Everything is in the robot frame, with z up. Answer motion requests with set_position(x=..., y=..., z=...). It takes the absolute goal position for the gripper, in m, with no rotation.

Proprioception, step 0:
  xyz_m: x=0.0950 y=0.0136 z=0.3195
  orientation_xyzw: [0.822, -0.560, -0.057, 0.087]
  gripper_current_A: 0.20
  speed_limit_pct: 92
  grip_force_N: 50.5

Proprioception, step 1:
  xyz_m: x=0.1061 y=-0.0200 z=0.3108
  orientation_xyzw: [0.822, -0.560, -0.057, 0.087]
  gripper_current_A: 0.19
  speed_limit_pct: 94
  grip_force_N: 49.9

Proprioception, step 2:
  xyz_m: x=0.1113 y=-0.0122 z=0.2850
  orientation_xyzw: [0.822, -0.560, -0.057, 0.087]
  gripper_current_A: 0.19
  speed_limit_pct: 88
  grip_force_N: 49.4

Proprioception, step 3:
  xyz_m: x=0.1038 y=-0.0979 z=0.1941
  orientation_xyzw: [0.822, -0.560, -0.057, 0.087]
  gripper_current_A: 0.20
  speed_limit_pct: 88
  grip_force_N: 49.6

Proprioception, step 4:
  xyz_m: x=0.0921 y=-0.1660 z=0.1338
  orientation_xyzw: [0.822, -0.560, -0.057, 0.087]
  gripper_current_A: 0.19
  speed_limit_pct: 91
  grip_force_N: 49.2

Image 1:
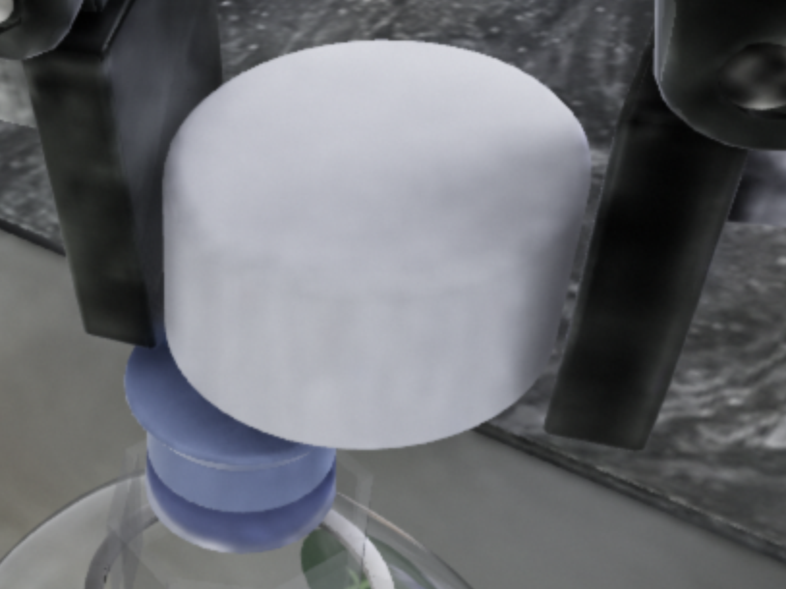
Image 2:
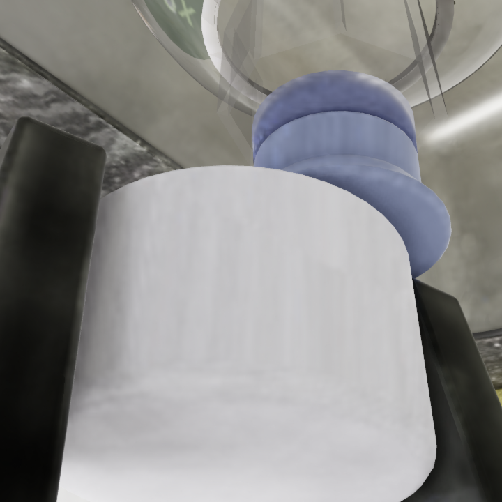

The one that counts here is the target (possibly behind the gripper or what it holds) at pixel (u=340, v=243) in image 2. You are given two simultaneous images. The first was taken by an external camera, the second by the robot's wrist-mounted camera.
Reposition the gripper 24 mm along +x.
set_position(x=0.1161, y=-0.1660, z=0.1338)

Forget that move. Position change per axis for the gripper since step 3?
x=-0.0117 y=-0.0681 z=-0.0603

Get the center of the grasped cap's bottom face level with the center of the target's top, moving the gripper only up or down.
set_position(x=0.0921, y=-0.1660, z=0.1305)
